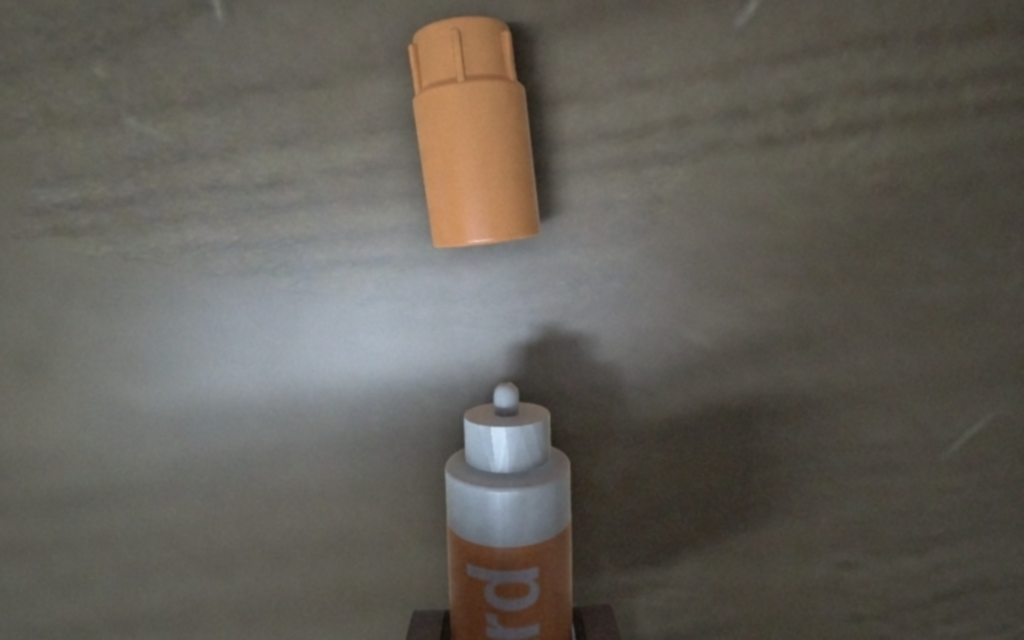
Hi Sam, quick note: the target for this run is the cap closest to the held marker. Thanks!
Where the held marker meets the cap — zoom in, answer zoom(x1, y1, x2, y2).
zoom(200, 20, 820, 640)
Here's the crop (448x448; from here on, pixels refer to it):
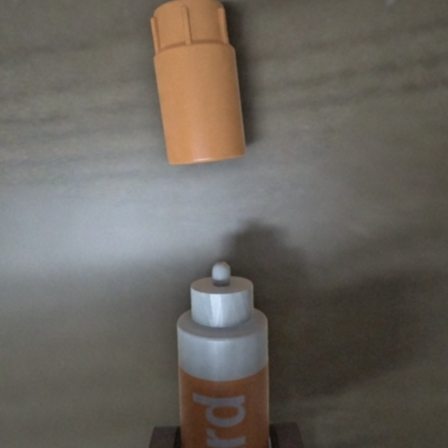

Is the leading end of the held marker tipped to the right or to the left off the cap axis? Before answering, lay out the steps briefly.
Leading end at [221, 261]
30 mm back along its center line: [224, 402]
If it were straight, that would be at [237, 388]
The difference has a component of 13.9 px to the left
At about 4.65 px/mm, that's 13.9 / 4.65 = 3.0 mm
Its back end leans asin(3.0 / 30) = 6° that way, so its leading end points to the right
So: Right

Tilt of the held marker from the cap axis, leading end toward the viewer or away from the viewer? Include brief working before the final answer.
Leading end at [221, 261]
30 mm back along its center line: [224, 402]
If it were straight, that would be at [237, 388]
The difference has a component of 13.4 px toward the viewer
At about 3.39 px/mm, that's 13.4 / 3.39 = 4.0 mm
Its back end leans asin(4.0 / 30) = 8° that way, so its leading end points away from the viewer
So: Away

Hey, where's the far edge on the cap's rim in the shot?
[207, 156]

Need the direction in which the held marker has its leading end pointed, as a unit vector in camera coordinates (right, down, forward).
[-0.02, -0.99, -0.10]

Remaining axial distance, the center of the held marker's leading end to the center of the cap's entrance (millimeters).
20.0 mm

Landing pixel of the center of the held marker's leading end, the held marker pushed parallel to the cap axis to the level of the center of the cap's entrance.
[208, 162]

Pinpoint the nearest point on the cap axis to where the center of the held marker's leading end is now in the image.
[219, 248]
